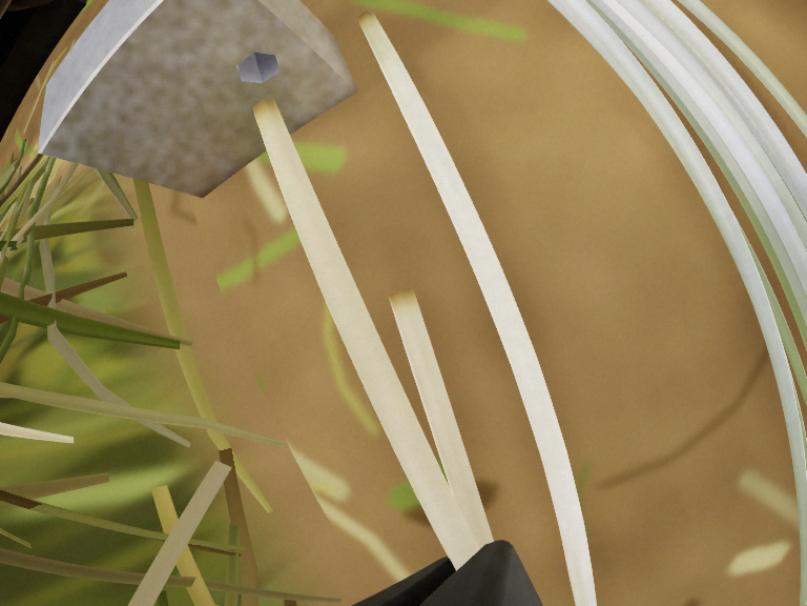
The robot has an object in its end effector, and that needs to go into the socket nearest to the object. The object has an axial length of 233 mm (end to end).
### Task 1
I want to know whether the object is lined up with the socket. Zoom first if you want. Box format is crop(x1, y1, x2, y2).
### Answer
crop(140, 10, 390, 260)
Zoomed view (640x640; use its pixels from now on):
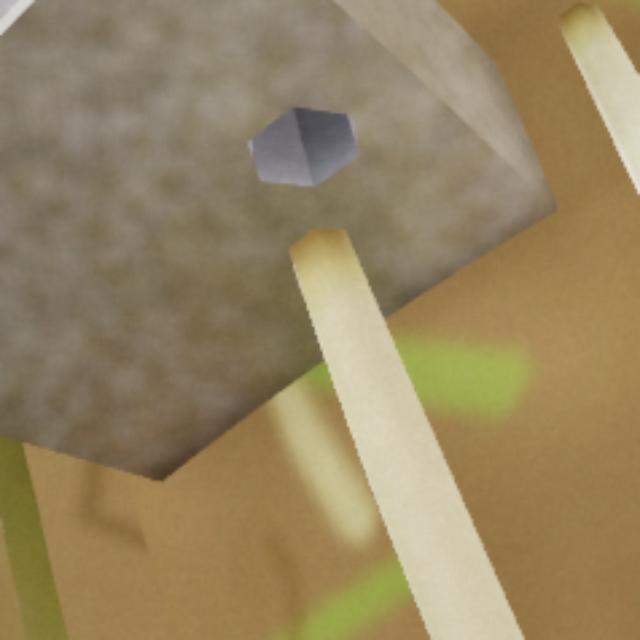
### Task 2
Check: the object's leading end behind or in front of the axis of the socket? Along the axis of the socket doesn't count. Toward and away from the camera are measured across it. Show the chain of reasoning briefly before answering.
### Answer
Leading end at x=318, y=248, socket at x=304, y=148
Gap along the axis ≈ 11.3 mm
Pushed straight in, it lands at x=289, y=131
Its miss has a component of 20.3 px toward the viewer
Scale that way ≈ 10.04 px/mm
Offset = 20.3 / 10.04 = 2.0 mm
Answer: in front
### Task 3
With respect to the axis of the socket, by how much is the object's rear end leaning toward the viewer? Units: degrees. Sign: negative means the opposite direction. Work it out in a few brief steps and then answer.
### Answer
Leading end at x=318, y=248
10 mm back along its center line: x=369, y=370
If it were straight, that would be at x=352, y=374
The difference has a component of 1.6 px away from the viewer
At about 9.4 px/mm, that's 1.6 / 9.4 = 0.2 mm
Its rear end leans asin(0.2 / 10) = 1° that way, so its leading end points toward the viewer
Answer: -1
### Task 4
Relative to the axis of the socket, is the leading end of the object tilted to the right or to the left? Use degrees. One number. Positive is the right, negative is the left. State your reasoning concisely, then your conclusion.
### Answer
Leading end at x=318, y=248
10 mm back along its center line: x=369, y=370
If it were straight, that would be at x=352, y=374
The difference has a component of 17.6 px to the right
At about 17.42 px/mm, that's 17.6 / 17.42 = 1.0 mm
Its rear end leans asin(1.0 / 10) = 6° that way, so its leading end points to the left
Answer: -6
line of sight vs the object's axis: 51 degrees
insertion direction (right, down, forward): [-0.35, -0.93, 0.15]
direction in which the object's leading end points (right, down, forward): [-0.44, -0.89, 0.11]
